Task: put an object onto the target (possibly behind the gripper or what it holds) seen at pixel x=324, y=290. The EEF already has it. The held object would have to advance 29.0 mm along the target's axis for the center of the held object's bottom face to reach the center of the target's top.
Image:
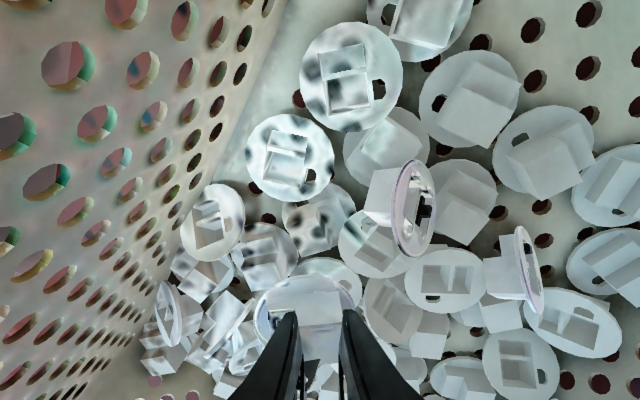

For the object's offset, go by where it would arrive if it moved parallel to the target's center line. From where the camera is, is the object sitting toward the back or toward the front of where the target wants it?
front
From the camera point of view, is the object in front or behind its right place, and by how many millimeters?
In front, 15 mm
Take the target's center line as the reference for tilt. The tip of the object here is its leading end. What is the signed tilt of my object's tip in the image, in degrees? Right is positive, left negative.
-12°
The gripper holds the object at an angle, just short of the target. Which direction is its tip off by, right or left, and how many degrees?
Left, 12 degrees
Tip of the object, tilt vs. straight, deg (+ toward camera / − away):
-3°
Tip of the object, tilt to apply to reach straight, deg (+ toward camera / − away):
3°
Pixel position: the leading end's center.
(305, 312)
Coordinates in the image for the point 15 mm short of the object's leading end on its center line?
(308, 349)
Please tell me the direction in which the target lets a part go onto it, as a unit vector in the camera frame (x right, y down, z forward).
[0.11, -0.42, 0.90]
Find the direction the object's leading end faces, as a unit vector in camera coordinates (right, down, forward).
[-0.10, -0.39, 0.91]
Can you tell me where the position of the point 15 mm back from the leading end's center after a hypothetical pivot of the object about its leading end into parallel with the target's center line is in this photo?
(297, 350)
